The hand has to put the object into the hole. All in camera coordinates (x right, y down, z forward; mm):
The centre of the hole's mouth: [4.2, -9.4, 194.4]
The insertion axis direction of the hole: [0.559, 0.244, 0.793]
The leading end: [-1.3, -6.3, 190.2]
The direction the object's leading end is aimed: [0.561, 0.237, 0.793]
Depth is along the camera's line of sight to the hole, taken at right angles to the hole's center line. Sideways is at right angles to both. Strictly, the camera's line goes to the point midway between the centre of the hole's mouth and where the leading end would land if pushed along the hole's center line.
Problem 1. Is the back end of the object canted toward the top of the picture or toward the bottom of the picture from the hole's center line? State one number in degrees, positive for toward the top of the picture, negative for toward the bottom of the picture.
0

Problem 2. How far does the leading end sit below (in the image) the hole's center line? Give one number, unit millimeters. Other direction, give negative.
5.0

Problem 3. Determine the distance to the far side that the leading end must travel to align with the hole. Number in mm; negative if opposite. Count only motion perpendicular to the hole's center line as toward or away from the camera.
-0.1
